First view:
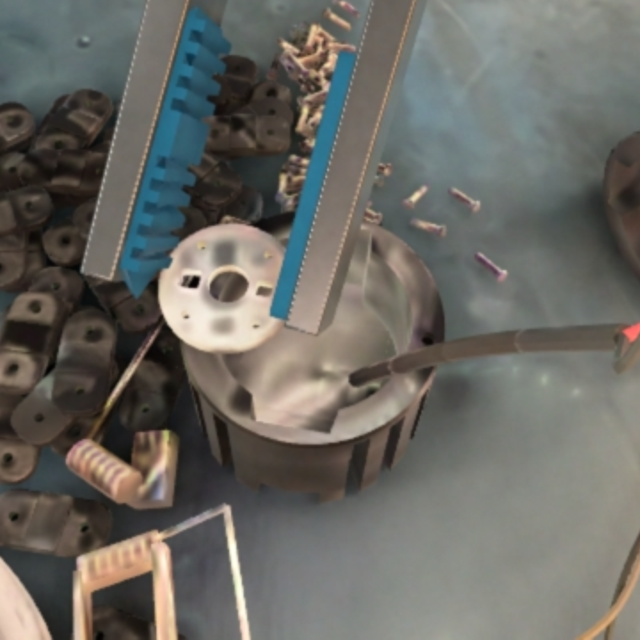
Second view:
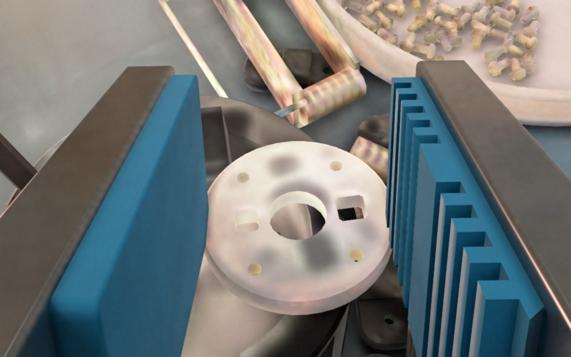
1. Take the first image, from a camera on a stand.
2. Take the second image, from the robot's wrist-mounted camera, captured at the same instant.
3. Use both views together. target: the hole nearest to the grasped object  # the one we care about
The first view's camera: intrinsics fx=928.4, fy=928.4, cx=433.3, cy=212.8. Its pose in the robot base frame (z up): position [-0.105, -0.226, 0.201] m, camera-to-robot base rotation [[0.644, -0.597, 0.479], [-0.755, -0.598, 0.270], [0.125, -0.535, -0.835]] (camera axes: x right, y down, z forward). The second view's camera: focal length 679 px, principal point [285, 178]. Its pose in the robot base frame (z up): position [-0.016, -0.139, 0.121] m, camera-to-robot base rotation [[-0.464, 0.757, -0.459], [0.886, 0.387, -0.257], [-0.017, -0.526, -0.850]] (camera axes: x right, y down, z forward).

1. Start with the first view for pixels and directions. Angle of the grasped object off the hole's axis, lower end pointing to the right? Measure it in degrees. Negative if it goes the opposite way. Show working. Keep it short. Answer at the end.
Lower end at [229, 289]
10 mm back along its center line: [225, 267]
If it were straight, that would be at [226, 263]
The difference has a component of 1.1 px to the left
At about 5.65 px/mm, that's 1.1 / 5.65 = 0.2 mm
Its rear end leans asin(0.2 / 10) = 1° that way, so its lower end points to the right
Answer: 1
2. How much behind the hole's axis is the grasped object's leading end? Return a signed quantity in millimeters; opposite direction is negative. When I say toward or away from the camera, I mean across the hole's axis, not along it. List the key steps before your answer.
The first view: lower end at [229, 289], hole at [315, 318]
The second view: lower end at [297, 226], hole at [174, 236]
Let g be the gap along the axis, d the offset away from the first view's camera, and s the offset to the right in the first view
s ≈ -15.9 mm
In the first view it looks 5.0 mm out along the axis: 0.44 g + 0.89 d + 0.09 s = 5.0
In the second view it looks -4.1 mm out along the axis: 0.48 g - 0.88 d + 0.02 s = -4.1
Solving: g = 2.8 mm, d = 5.8 mm
Answer: 5.8
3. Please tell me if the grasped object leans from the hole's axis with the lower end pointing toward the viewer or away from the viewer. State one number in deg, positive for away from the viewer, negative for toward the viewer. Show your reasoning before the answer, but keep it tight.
If it were straight, the grasped object would be seen about 28° from end-on
It's seen about 23° from end-on
Its rear end leans 28 - 23 = 5° toward the viewer, so its lower end points away from the viewer
Answer: 5
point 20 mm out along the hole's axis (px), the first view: [317, 268]
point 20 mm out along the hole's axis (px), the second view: [146, 156]
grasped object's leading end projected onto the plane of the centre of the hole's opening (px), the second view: [297, 235]
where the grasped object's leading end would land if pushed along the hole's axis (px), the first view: [230, 296]
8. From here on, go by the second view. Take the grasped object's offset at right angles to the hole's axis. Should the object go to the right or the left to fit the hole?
It should go to the left.
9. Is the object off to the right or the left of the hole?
It's off to the right.
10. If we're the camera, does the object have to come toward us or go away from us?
away from us
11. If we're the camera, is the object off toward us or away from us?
toward us
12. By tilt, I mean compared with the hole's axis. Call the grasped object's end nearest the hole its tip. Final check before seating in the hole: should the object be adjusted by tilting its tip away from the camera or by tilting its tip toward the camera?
It should be adjusted by tilting its tip 5° away from the camera.
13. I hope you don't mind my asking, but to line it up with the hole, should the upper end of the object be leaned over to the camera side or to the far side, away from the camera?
Camera side
